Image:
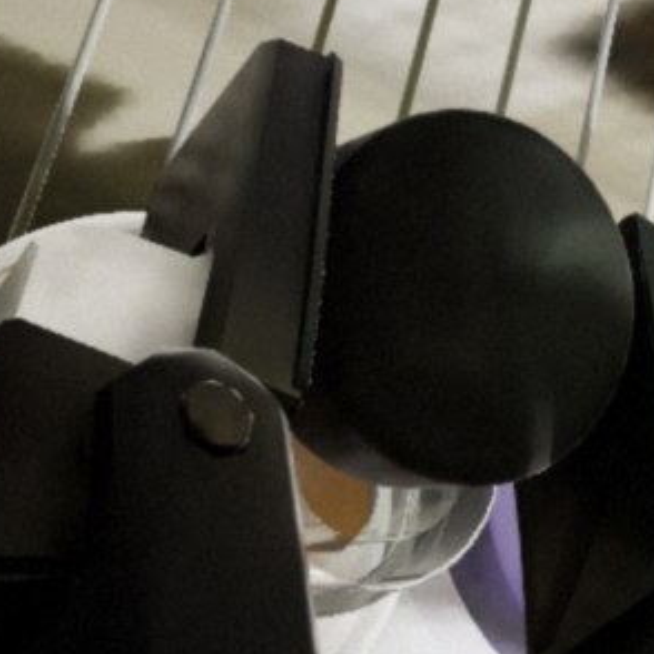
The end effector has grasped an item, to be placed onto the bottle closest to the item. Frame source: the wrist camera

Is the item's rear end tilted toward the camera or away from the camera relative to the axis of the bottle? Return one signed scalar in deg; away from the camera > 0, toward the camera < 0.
-4
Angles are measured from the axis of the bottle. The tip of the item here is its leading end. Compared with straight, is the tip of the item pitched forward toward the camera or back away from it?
The tip is pitched back away from the camera.
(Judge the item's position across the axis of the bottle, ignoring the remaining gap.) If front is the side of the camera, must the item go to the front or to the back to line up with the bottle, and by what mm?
To the back, 0.9 mm.
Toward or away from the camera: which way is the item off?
Toward the camera
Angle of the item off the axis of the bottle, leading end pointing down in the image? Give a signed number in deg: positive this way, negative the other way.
-2
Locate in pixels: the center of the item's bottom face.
[410, 307]
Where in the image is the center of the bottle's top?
[391, 449]
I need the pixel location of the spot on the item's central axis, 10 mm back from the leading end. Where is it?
[467, 295]
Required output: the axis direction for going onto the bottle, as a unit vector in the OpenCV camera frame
[-0.54, 0.23, 0.81]
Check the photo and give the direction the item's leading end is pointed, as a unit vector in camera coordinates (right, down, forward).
[-0.50, 0.19, 0.85]
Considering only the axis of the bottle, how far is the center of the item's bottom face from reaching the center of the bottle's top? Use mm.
9.8 mm
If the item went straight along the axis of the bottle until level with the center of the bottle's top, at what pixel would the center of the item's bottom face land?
[357, 323]
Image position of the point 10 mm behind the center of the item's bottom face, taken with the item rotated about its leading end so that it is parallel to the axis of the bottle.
[472, 289]
